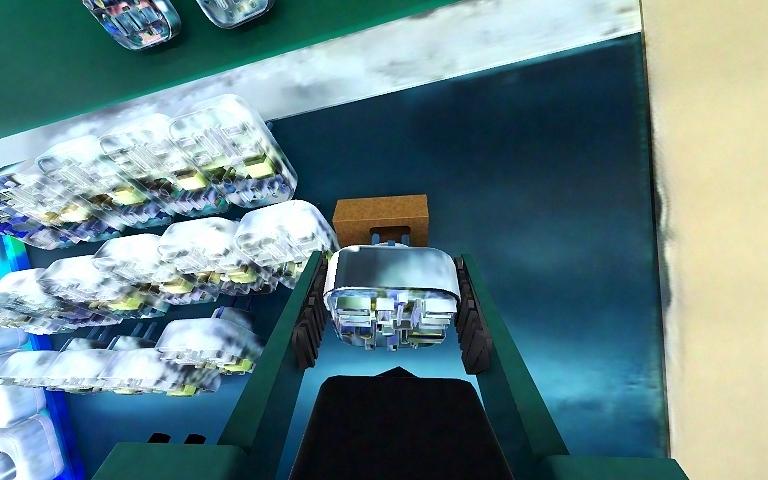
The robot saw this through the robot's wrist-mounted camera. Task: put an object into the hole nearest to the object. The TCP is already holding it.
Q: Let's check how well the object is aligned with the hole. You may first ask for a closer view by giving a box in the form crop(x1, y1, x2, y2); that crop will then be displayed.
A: crop(290, 200, 470, 380)
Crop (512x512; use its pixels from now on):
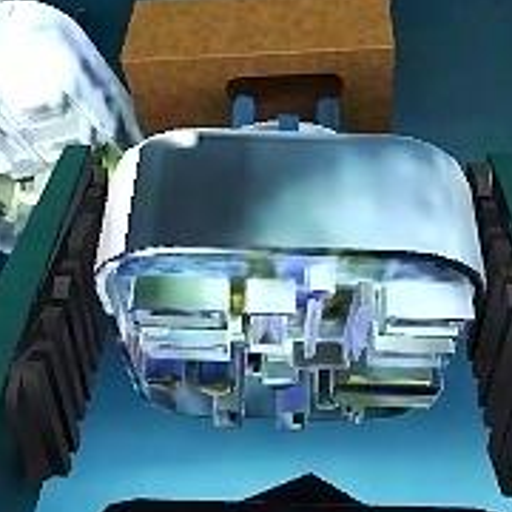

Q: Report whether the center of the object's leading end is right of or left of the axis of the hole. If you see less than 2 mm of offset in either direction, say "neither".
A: neither

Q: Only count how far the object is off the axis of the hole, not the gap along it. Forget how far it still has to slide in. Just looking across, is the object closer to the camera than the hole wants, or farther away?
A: farther away

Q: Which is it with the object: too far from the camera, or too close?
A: Too far from the camera, 2 mm.

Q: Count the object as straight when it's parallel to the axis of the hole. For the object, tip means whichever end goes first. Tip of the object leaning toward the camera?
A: Yes

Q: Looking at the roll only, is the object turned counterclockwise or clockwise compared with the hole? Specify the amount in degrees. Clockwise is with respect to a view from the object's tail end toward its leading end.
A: clockwise, 7.0°

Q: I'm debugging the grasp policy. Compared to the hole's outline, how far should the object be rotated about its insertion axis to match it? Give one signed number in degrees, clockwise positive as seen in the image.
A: -7.0°
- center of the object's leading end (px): [285, 98]
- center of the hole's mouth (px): [285, 88]
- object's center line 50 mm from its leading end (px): [283, 308]
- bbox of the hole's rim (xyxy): [225, 72, 345, 103]
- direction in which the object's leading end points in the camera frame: [0.02, -0.79, 0.61]
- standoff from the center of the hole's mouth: 1 mm
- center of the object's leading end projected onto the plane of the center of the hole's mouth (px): [286, 95]
